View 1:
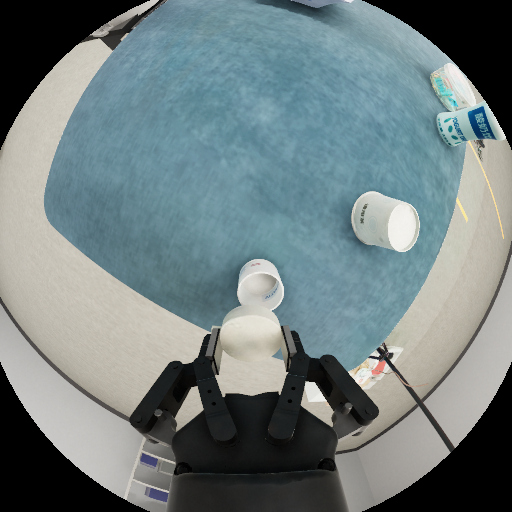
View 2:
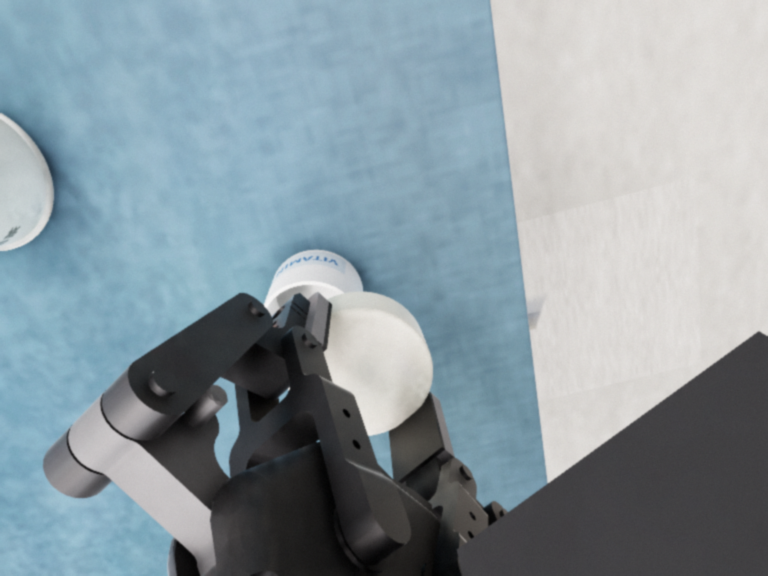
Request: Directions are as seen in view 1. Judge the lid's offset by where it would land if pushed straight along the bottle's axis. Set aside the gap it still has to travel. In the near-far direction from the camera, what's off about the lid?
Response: It's too far from the camera.
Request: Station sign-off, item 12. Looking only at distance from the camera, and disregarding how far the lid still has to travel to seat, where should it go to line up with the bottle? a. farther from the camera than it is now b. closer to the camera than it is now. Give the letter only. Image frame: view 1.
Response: b
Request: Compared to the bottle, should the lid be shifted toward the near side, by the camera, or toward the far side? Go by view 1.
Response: Toward the near side, 19.9 mm.
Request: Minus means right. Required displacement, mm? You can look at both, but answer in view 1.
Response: -11.8 mm
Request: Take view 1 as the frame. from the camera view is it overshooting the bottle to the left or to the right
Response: to the left
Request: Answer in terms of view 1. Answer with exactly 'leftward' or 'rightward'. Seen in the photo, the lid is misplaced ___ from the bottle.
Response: leftward
